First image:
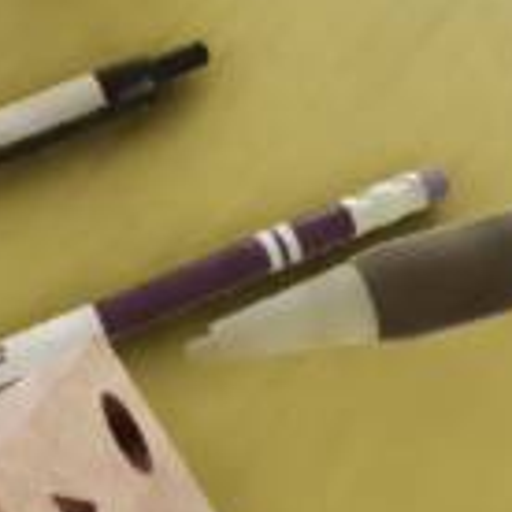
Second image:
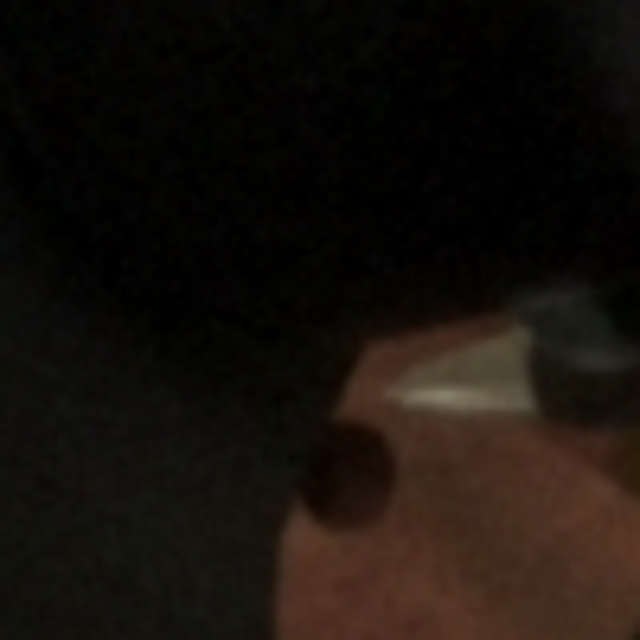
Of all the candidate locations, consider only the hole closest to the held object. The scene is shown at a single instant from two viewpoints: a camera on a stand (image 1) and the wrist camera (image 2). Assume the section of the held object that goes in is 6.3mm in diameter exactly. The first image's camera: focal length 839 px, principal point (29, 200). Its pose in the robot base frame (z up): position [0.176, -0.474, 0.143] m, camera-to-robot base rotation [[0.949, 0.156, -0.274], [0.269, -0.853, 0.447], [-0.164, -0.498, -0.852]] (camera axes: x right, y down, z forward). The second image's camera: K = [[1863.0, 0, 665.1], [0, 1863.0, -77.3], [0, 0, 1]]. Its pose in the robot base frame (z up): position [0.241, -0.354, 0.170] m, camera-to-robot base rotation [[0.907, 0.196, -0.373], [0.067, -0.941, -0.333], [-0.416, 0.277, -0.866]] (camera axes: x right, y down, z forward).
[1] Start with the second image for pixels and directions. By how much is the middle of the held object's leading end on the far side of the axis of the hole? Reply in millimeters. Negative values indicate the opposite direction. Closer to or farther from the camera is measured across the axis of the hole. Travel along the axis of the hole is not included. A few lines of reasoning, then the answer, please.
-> The second image: leading end at (389, 394), hole at (347, 475)
The first image: leading end at (186, 350), hole at (126, 432)
Let g be the gap along the axis, d the offset away from the second image's camera, and s the offset downward in the second image
s ≈ -6.0 mm
In the second image it looks 3.9 mm out along the axis: 0.44 g + 0.9 d + 0.04 s = 3.9
In the first image it looks 9.7 mm out along the axis: 0.96 g + 0.22 d - 0.19 s = 9.7
Solving: g = 8.9 mm, d = 0.3 mm
Final answer: 0.3

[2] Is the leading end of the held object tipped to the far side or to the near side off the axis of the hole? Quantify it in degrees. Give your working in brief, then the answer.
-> If it were straight, the held object would be seen about 27° from end-on
It's seen about 46° from end-on
Its rear end leans 46 - 27 = 19° to the far side, so its leading end points to the near side
Final answer: Near side, 19 degrees

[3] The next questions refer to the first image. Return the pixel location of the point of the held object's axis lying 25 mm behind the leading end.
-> (421, 282)

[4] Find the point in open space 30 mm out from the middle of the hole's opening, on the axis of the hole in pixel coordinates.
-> (395, 283)

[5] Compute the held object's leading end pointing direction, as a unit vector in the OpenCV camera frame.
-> [-0.95, 0.29, 0.10]

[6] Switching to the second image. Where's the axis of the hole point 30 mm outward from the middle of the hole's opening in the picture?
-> (528, 453)

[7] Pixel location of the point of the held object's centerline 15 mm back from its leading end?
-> (527, 374)

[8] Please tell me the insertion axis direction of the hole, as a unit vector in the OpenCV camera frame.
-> [-0.57, 0.28, 0.77]

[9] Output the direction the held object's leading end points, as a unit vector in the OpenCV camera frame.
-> [-0.80, 0.24, 0.55]

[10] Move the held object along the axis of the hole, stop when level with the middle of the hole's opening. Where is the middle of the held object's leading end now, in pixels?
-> (342, 403)

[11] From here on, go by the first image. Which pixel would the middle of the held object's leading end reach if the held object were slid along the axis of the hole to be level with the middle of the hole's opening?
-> (116, 390)

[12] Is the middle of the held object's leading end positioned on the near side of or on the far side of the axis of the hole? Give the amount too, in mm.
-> Far side, 4.3 mm

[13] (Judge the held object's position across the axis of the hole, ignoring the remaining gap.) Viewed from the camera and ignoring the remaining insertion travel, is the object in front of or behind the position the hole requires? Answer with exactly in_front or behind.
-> behind

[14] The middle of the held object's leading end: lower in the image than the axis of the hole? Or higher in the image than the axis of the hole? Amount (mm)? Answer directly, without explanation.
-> Higher, 4.2 mm

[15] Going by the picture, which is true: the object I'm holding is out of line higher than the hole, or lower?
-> higher
